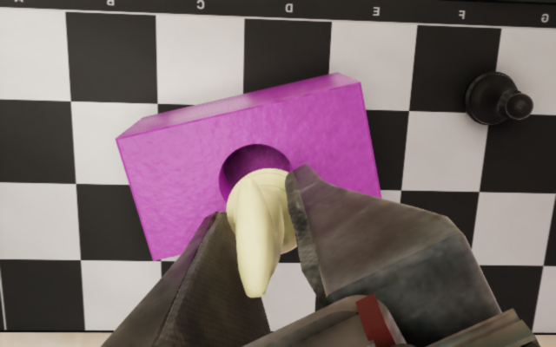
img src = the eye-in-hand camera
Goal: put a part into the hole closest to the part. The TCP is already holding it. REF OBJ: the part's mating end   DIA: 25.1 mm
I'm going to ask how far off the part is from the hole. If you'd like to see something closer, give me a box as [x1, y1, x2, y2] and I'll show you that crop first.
[150, 80, 400, 330]
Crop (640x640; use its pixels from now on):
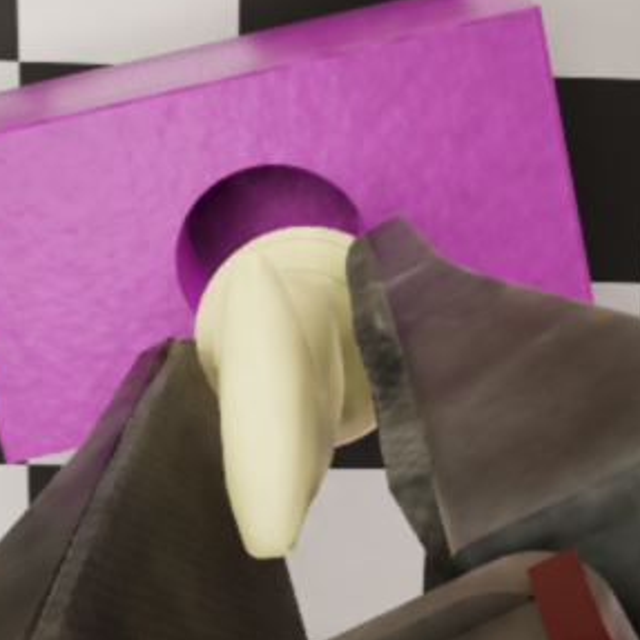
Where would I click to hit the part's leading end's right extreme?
(419, 329)
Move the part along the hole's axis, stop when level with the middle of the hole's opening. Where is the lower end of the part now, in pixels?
(301, 264)
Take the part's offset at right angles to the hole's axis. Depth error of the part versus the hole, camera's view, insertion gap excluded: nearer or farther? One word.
farther
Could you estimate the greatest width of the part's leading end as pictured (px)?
221
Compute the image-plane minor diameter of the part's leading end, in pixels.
214
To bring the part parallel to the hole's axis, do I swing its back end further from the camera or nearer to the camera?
Further
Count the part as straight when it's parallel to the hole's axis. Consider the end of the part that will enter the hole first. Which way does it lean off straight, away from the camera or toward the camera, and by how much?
Away from the camera, 8.5°
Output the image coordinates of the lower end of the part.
(308, 335)
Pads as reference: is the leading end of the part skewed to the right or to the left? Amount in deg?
0.4 deg right
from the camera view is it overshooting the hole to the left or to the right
to the right
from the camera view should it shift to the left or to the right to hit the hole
to the left
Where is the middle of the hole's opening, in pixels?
(274, 260)
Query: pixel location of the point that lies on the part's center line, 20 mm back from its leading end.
(286, 372)
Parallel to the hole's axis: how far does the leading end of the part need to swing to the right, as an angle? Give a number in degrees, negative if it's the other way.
-7.7
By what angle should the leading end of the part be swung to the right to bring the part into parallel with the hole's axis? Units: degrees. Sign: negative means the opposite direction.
-7.7
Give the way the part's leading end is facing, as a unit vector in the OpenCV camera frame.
[0.10, -0.12, 0.99]
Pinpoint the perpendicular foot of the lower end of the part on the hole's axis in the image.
(276, 330)
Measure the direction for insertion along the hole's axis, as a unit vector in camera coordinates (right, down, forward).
[-0.05, -0.25, 0.97]
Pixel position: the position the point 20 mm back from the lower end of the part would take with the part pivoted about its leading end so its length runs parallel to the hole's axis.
(316, 399)
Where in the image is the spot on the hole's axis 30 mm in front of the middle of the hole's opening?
(276, 330)
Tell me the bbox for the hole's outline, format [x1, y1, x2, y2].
[175, 164, 372, 353]
